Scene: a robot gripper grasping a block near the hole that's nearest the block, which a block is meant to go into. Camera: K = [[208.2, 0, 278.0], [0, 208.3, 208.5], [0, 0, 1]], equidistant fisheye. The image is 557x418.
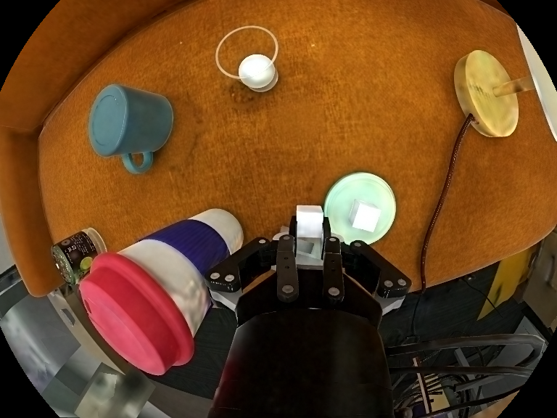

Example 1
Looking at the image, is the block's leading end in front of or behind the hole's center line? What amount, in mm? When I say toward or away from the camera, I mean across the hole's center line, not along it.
Hard to tell from this view: somewhere between 7.0 mm in front and 3.0 mm behind. A closer look or another angle would help.
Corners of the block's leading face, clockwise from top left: (295, 227), (319, 228), (321, 238), (295, 237)
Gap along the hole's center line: 15.8 mm
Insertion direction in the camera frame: [-0.26, 0.91, 0.32]

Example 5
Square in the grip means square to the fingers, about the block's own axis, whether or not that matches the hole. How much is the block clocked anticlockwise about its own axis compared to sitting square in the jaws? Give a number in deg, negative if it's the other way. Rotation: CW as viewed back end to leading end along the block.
2.4
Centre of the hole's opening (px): (303, 245)
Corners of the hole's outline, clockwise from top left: (292, 237), (314, 243), (315, 255), (290, 248)
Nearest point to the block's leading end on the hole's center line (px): (308, 232)

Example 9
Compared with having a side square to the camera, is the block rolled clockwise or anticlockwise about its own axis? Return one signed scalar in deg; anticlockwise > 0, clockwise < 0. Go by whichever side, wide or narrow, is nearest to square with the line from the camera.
4.3
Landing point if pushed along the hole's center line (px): (303, 246)
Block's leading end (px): (308, 232)
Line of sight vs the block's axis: 66.5°

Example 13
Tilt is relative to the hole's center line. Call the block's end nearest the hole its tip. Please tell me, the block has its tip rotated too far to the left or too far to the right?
Too far to the right.

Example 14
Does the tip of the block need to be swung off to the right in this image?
No.
